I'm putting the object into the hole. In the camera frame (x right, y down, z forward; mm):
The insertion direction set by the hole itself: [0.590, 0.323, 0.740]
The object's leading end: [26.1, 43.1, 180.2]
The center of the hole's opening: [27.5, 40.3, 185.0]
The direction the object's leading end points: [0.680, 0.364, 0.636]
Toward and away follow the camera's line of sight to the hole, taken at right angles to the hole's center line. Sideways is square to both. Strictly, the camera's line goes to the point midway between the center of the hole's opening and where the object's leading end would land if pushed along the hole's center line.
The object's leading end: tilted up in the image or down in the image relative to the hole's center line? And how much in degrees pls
down, 1.7°
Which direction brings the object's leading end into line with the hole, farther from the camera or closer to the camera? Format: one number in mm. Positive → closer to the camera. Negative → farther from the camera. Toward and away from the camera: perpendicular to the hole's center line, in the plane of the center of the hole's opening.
-2.4
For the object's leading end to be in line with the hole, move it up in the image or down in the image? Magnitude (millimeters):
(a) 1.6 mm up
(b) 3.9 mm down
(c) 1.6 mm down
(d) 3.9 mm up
d
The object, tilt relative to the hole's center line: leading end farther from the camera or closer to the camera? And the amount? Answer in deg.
closer, 8.1°
